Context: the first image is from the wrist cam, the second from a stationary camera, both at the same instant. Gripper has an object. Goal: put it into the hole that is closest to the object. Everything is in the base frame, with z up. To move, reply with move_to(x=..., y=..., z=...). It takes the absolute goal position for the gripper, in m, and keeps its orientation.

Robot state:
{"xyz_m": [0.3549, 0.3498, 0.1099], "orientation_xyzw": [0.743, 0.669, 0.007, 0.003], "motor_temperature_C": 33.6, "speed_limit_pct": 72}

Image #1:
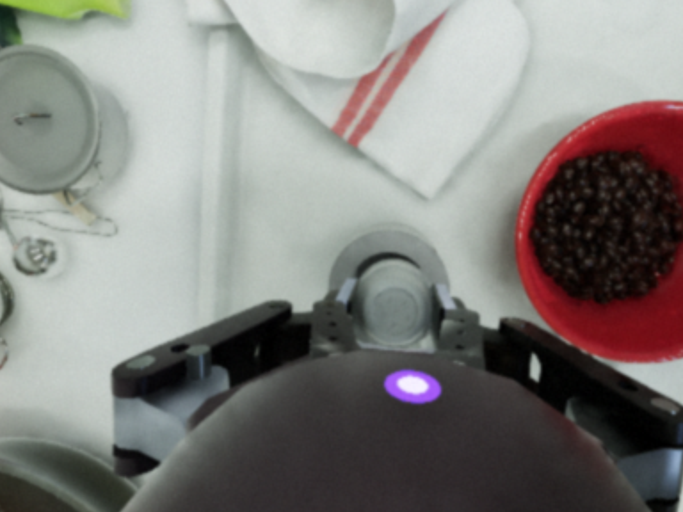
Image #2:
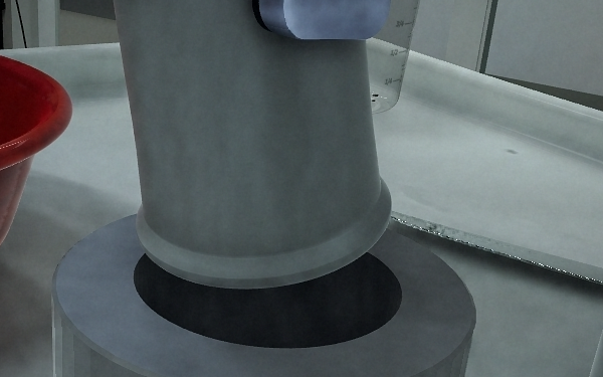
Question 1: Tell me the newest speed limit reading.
72%
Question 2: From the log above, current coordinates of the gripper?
[0.3549, 0.3498, 0.1099]
